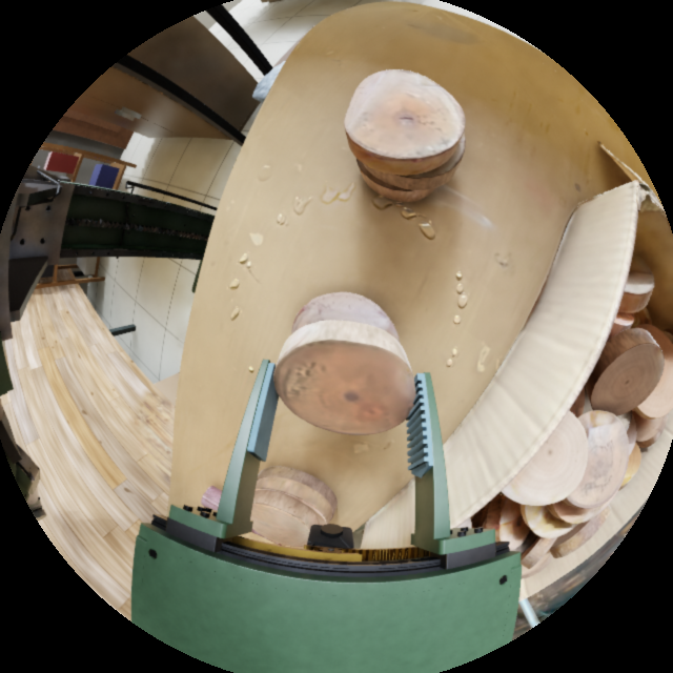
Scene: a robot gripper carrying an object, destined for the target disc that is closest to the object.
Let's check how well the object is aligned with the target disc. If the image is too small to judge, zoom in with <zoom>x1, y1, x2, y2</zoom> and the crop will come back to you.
<zoom>210, 240, 460, 490</zoom>
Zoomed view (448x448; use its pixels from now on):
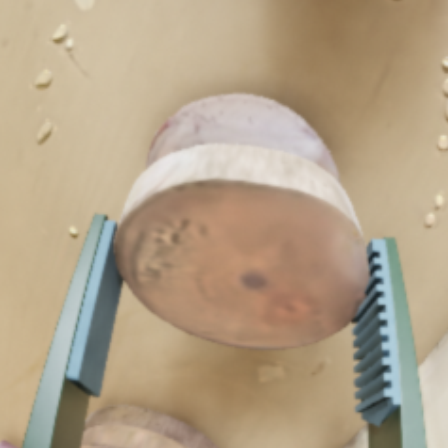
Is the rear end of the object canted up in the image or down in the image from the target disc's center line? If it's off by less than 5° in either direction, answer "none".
Down
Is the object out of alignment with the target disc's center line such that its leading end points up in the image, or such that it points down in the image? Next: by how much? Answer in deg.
Up, 18°
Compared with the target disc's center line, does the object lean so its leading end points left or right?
Left
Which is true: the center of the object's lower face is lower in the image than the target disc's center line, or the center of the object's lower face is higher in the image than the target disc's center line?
Lower
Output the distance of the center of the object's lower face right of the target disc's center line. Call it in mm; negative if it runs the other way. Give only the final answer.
5.8
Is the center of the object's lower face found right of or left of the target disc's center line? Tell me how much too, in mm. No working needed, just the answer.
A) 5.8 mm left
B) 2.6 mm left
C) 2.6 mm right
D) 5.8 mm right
D
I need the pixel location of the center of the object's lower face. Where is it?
[242, 240]
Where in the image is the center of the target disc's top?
[238, 191]
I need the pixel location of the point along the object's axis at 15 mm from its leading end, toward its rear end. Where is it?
[239, 273]
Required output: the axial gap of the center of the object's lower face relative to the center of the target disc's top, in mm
21.3 mm
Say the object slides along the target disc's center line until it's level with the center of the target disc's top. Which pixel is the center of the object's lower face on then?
[254, 219]
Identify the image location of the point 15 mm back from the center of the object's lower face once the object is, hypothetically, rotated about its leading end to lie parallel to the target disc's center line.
[231, 259]
